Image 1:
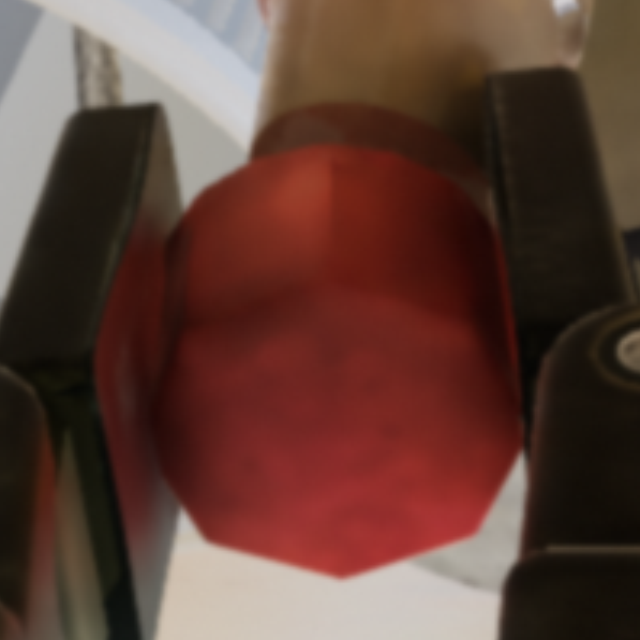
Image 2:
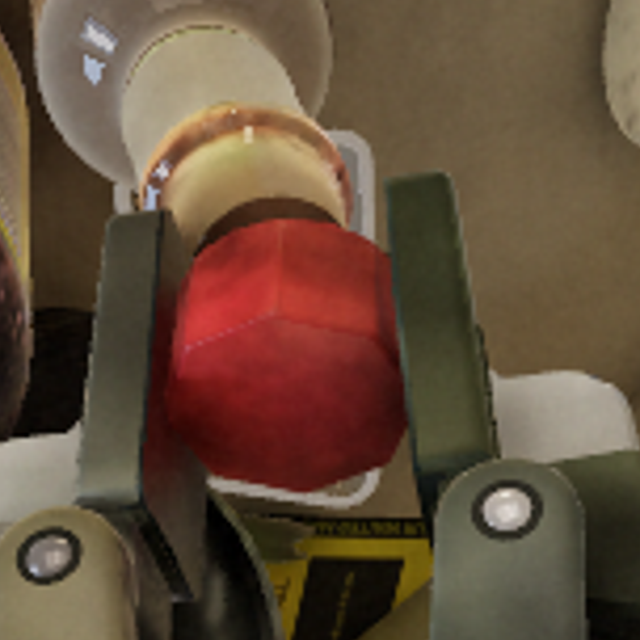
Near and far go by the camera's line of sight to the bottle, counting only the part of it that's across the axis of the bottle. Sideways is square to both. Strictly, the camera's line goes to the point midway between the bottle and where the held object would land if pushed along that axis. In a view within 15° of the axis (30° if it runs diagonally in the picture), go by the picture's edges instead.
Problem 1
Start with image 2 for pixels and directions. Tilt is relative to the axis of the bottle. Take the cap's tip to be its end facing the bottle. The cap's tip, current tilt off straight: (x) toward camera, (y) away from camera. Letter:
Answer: x
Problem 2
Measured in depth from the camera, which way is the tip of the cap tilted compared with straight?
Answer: Toward the camera
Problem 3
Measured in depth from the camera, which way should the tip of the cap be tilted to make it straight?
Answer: Away from the camera
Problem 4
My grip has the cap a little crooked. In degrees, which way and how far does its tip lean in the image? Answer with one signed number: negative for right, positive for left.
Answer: -16°
